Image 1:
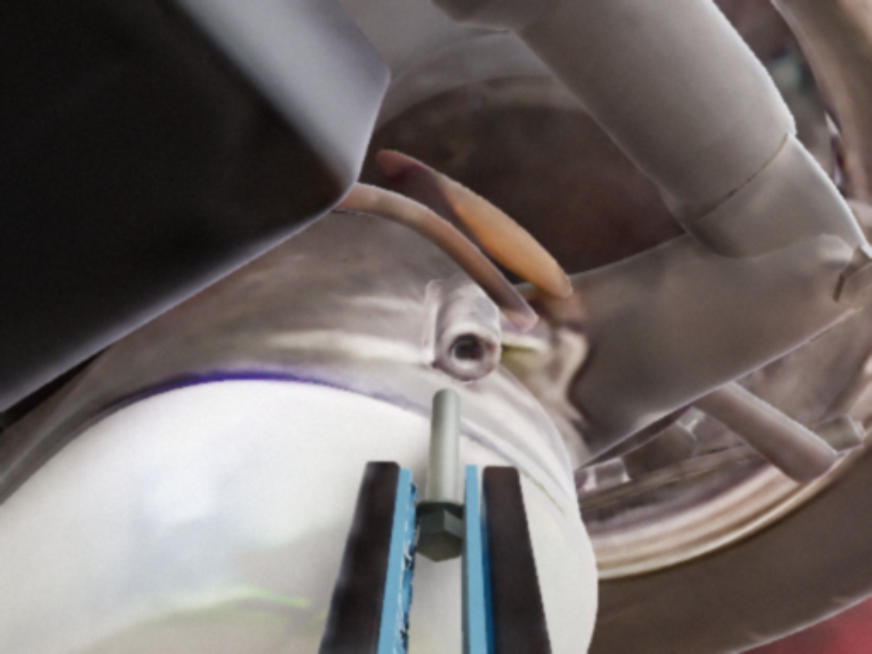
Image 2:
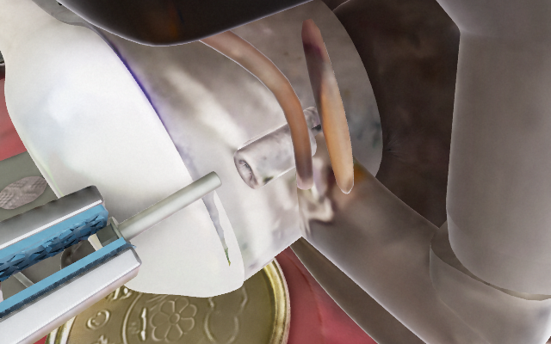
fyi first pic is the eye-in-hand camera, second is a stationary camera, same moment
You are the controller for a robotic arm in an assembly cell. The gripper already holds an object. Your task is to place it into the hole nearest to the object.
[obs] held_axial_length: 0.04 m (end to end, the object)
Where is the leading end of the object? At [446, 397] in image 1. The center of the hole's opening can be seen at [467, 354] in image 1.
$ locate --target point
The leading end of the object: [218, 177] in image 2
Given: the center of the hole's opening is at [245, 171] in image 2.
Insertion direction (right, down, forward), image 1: [0.05, -0.49, 0.87]
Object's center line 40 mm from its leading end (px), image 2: [103, 244]

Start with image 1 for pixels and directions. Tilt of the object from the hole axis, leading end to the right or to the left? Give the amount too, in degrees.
Left, 0.6°
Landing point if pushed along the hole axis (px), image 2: [235, 168]
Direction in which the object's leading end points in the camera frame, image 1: [0.04, -0.58, 0.81]
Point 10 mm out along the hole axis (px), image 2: [220, 185]

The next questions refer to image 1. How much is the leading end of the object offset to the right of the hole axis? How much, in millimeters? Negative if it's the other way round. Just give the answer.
-4

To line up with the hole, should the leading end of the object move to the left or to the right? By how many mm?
Right, 4 mm
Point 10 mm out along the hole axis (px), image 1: [466, 379]

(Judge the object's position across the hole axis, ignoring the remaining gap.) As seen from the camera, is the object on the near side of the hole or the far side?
far

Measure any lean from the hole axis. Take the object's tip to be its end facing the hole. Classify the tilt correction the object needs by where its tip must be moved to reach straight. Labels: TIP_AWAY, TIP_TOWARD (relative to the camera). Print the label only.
TIP_AWAY
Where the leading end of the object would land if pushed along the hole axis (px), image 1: [447, 379]
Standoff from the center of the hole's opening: 7 mm
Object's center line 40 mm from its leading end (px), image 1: [439, 547]

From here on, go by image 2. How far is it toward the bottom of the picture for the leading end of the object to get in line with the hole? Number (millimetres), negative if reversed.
2

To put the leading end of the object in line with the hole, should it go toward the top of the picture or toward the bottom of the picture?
Down

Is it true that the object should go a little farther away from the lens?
No

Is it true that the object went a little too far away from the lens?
Yes
